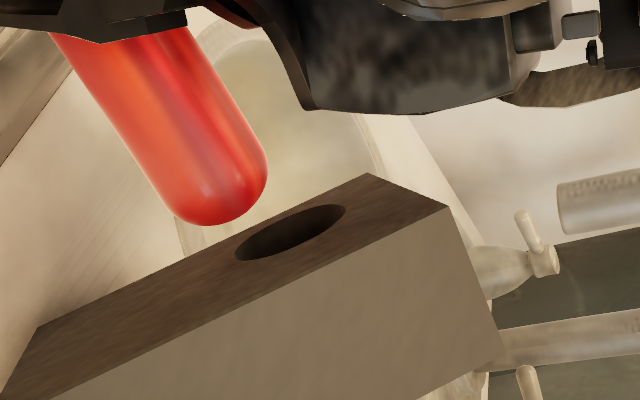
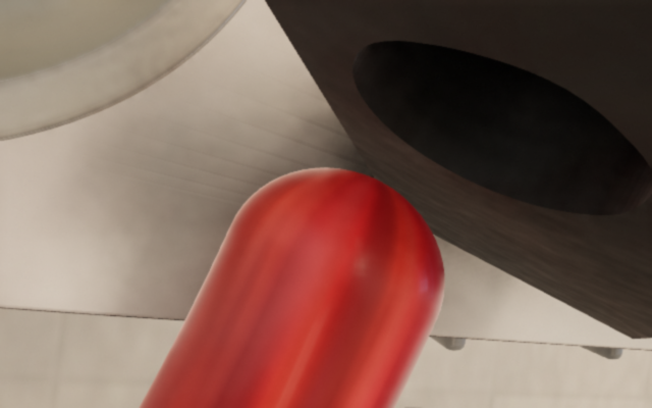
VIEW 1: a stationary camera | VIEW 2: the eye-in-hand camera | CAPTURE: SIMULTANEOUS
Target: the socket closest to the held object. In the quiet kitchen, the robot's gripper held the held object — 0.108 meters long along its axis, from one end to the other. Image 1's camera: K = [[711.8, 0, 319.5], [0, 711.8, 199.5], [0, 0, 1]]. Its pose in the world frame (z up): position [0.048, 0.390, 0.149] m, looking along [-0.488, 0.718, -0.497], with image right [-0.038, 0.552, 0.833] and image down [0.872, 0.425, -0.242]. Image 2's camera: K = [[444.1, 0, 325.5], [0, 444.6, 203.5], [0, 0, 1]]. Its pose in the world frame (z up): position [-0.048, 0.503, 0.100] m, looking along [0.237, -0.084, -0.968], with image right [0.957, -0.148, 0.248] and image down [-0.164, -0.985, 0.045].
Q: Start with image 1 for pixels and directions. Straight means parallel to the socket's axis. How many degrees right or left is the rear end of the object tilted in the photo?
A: 10° left.
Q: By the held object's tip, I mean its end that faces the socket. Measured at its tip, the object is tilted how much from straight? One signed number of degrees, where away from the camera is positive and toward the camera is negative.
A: -7°
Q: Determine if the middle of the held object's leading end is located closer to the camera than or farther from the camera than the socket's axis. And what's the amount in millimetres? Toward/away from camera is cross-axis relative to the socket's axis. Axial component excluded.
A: Farther, 6.9 mm
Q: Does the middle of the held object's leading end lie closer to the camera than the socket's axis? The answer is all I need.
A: No
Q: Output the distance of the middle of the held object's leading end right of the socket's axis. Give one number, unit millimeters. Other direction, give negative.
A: -8.0
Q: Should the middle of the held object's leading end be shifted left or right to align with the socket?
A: Right
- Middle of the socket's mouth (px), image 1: (289, 230)
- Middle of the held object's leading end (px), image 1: (243, 214)
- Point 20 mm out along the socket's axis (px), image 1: (252, 148)
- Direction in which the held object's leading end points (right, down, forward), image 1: [0.57, 0.82, 0.10]
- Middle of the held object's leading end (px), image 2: (393, 189)
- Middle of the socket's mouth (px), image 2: (480, 138)
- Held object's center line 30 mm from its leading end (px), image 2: (252, 390)
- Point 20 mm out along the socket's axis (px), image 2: (371, 326)
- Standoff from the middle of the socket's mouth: 6.4 mm
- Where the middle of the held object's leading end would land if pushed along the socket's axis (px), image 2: (421, 142)
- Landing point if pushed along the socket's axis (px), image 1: (254, 239)
